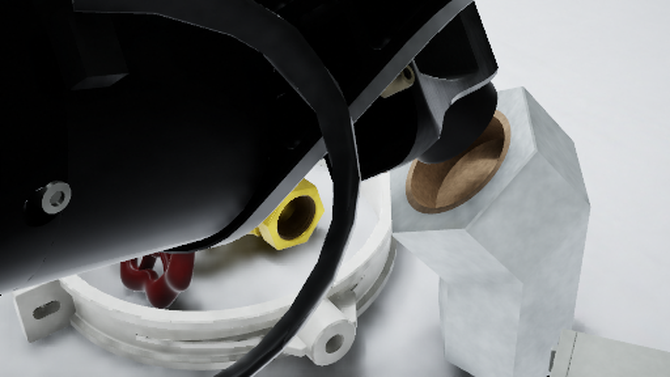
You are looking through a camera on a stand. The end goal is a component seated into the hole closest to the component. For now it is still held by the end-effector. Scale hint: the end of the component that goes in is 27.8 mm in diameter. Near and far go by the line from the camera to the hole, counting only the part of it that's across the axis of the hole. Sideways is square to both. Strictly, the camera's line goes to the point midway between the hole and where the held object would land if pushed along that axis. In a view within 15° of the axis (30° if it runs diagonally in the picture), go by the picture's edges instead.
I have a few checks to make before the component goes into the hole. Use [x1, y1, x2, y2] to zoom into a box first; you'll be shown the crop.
[350, 30, 600, 280]
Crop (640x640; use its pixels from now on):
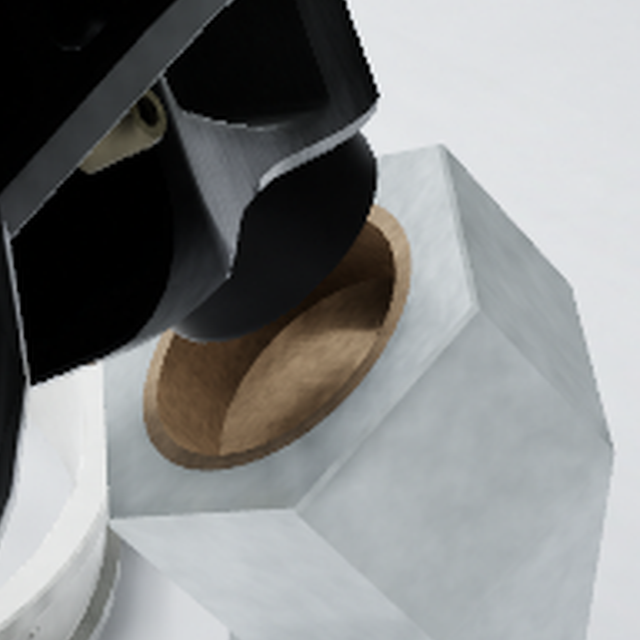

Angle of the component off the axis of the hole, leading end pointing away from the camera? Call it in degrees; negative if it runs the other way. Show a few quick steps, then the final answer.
Leading end at x=272, y=239
10 mm back along its center line: x=212, y=178
If it were straight, that would be at x=213, y=179
The difference has a component of 1.9 px further from the camera
At about 5.14 px/mm, that's 1.9 / 5.14 = 0.4 mm
Its rear end leans asin(0.4 / 10) = 2° that way, so its leading end points nearer to the camera
=> -2

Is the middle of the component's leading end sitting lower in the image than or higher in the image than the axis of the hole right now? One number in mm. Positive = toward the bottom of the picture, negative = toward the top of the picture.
-6.8

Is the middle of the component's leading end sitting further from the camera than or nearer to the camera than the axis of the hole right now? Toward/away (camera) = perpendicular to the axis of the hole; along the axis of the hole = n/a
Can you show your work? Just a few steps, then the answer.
Leading end at x=272, y=239, hole at x=272, y=332
Gap along the axis ≈ 9.8 mm
Pushed straight in, it lands at x=328, y=295
Its miss has a component of 13.5 px nearer to the camera
Scale that way ≈ 5.43 px/mm
Offset = 13.5 / 5.43 = 2.5 mm
=> Nearer

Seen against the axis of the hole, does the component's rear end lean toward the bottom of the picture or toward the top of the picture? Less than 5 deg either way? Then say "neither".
neither
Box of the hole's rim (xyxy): [157, 214, 395, 454]
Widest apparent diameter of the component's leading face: 272 px
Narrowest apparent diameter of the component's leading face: 138 px
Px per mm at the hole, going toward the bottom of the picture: 9.6
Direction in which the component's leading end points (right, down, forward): [0.67, 0.58, 0.47]
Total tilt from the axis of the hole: 2 deg
